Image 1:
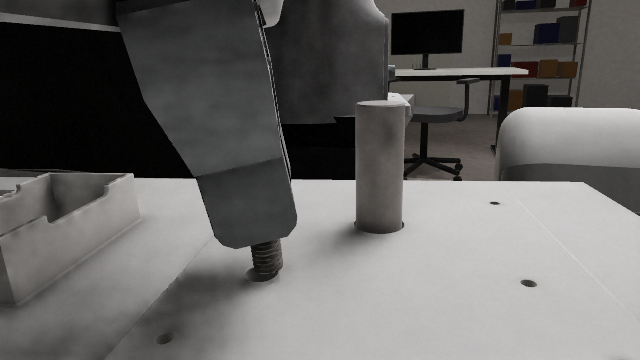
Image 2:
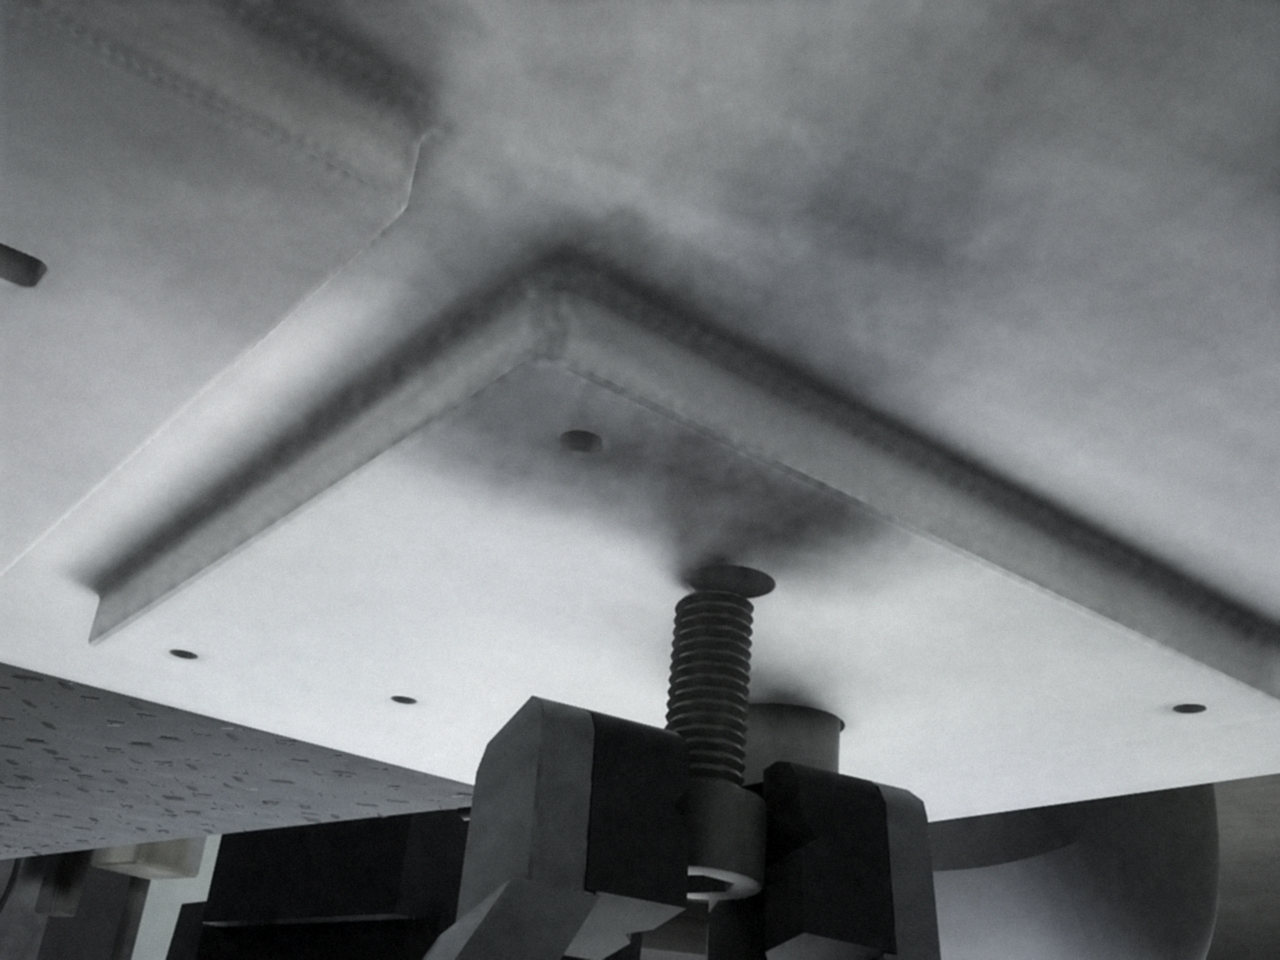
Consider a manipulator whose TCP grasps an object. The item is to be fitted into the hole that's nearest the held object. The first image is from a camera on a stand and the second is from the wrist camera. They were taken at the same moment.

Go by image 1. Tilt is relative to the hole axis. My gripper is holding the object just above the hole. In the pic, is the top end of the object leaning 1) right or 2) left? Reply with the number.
2

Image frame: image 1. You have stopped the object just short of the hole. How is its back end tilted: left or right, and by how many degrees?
Left, 3°

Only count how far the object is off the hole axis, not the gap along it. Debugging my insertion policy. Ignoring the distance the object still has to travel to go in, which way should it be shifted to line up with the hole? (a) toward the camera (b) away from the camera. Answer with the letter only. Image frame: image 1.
b

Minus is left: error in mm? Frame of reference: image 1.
2.1 mm
